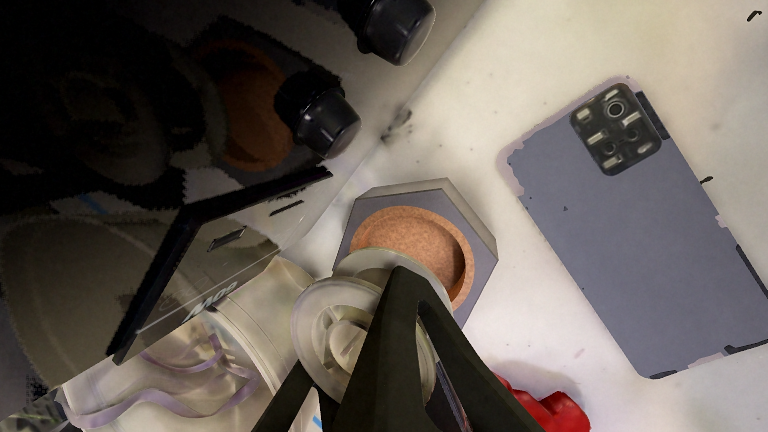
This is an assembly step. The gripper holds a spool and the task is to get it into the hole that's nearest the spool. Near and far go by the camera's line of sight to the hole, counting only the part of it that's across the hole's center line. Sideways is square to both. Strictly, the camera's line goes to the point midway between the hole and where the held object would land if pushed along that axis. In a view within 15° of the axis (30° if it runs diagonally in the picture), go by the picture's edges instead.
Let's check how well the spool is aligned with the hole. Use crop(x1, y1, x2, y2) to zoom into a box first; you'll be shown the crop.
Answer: crop(310, 120, 580, 390)
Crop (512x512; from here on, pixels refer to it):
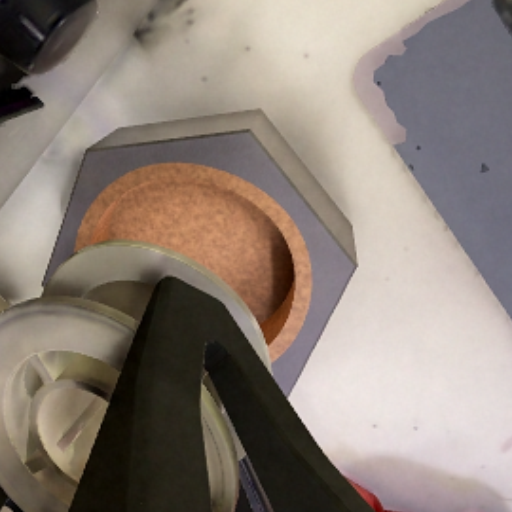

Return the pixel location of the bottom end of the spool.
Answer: [147, 358]

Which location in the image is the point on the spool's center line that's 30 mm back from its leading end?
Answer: [82, 435]

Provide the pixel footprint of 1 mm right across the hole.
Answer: 3.6

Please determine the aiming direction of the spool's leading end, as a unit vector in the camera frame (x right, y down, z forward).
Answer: [0.42, -0.25, 0.87]

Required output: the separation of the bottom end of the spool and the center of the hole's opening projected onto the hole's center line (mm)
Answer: 38.6 mm

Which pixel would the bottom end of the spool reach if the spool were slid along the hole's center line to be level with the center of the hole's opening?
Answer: [180, 287]

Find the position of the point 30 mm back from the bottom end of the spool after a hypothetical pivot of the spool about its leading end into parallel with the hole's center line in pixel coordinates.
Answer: [107, 441]

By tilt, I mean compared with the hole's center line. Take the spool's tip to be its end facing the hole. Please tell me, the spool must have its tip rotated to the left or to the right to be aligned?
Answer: To the left.

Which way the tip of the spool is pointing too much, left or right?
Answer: It points too much to the right.

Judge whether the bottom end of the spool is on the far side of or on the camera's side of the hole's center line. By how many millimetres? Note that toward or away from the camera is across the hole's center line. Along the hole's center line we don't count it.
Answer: Far side, 3.9 mm

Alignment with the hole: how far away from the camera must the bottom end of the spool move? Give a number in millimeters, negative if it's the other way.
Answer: -3.9
